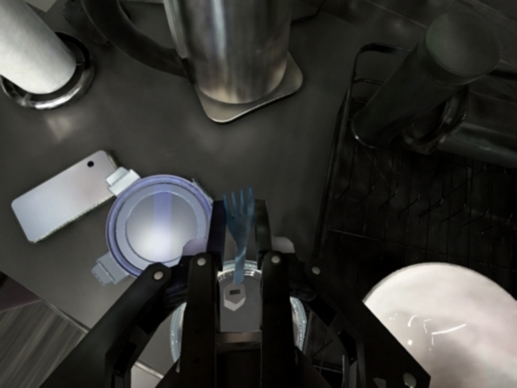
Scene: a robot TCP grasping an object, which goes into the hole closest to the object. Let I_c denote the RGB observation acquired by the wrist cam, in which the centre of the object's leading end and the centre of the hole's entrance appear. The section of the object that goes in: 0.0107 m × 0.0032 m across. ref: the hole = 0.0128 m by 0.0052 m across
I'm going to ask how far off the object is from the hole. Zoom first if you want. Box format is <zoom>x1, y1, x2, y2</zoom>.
<zoom>170, 240, 270, 340</zoom>
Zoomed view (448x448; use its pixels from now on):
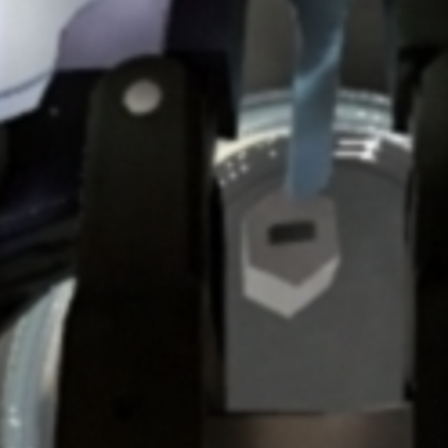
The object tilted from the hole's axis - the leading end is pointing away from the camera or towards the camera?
away
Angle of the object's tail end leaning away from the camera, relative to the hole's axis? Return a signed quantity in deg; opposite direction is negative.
-2
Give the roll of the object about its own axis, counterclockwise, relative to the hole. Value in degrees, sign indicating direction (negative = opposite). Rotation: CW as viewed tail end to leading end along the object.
15
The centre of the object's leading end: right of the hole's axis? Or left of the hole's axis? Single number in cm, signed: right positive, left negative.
0.16
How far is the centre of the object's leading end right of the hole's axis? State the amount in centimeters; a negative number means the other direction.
0.16
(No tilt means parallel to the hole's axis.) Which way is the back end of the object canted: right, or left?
It's canted left.
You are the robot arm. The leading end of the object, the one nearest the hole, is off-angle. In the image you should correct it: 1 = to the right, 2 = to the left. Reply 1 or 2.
2
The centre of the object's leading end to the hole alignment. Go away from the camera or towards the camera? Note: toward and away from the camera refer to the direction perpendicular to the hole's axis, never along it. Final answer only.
towards
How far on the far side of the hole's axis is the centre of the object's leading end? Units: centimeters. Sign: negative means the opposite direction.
0.36
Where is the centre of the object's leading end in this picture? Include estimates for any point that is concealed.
(308, 191)
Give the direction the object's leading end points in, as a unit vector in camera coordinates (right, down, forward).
[-0.07, 0.60, 0.79]
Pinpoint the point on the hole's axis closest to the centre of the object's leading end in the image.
(298, 204)
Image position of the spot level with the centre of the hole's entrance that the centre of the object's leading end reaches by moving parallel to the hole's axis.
(301, 220)
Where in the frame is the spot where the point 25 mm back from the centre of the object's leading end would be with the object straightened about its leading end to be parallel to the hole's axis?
(316, 157)
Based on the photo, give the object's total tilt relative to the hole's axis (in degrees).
4
